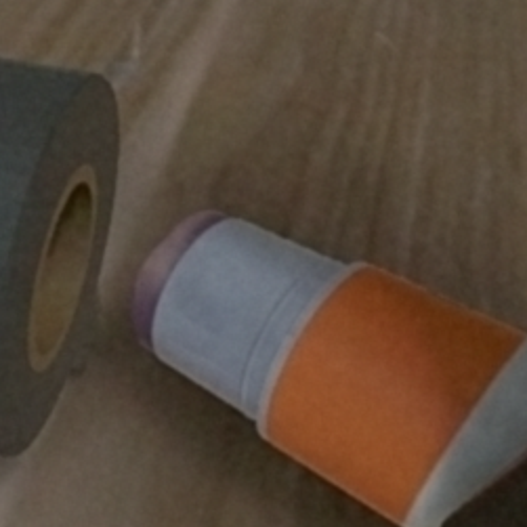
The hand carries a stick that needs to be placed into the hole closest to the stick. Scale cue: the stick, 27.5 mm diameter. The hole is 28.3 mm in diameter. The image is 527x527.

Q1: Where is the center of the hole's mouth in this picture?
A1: x=65, y=268
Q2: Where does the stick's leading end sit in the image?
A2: x=172, y=275
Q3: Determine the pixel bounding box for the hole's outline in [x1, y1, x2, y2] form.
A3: [34, 181, 92, 355]
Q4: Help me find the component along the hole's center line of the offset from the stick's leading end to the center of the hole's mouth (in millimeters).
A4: 16.2
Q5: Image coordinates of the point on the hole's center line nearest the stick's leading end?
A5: x=166, y=293
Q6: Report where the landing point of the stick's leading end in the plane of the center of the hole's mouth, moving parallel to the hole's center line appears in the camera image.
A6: x=72, y=250
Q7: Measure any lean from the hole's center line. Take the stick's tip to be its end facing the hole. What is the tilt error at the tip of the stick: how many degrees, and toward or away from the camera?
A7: 22° away from the camera
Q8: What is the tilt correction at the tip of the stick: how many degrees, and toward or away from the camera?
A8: 22° toward the camera
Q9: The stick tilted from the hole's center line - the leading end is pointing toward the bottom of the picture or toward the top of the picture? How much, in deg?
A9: 14 deg up
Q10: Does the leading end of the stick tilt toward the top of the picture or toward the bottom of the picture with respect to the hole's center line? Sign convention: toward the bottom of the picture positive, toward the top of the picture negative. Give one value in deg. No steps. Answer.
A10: -14
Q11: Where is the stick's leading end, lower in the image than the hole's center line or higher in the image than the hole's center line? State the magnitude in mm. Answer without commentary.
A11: 3.0 mm higher
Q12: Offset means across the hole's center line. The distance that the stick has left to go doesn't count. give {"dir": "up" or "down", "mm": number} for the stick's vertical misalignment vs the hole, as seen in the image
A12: {"dir": "up", "mm": 3.0}
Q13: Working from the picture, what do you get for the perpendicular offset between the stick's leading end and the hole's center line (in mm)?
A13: 3.6
